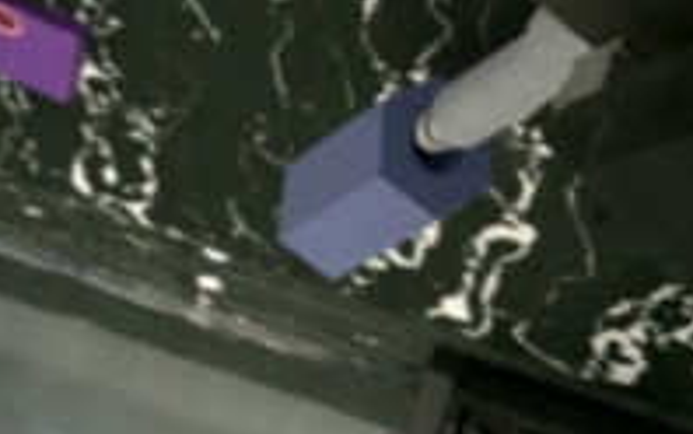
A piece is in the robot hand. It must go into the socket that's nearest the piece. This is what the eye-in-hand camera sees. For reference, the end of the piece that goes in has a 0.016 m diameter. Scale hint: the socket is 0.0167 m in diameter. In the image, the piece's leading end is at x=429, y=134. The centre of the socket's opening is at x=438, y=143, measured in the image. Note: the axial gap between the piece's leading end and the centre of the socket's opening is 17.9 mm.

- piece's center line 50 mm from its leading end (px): x=546, y=61
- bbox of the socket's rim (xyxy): [411, 113, 464, 174]
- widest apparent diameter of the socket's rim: 62 px
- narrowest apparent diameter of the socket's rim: 52 px
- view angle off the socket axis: 37°
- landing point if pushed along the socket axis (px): x=392, y=158
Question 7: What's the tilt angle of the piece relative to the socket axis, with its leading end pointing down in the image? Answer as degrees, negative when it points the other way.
0
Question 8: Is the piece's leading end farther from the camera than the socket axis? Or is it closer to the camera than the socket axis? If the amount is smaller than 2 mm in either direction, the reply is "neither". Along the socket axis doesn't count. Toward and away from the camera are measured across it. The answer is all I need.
closer
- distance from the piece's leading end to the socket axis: 14.7 mm
